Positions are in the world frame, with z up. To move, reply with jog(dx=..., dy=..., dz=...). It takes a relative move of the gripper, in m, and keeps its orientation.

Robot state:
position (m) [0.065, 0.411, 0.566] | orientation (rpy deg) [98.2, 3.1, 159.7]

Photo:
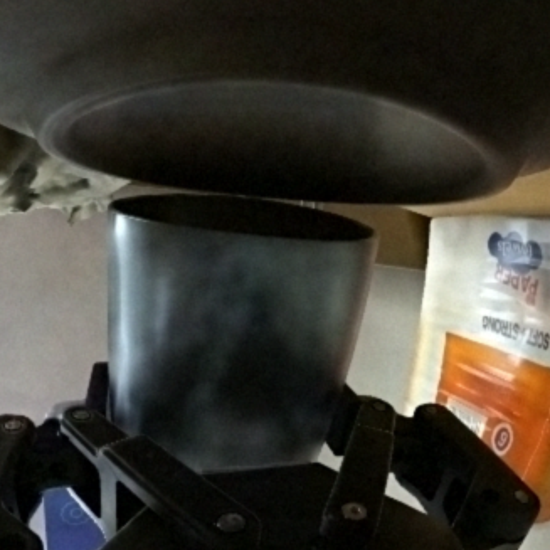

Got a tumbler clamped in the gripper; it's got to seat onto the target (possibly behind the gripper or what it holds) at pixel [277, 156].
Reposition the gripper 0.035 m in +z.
jog(dx=0.000, dy=0.000, dz=0.035)
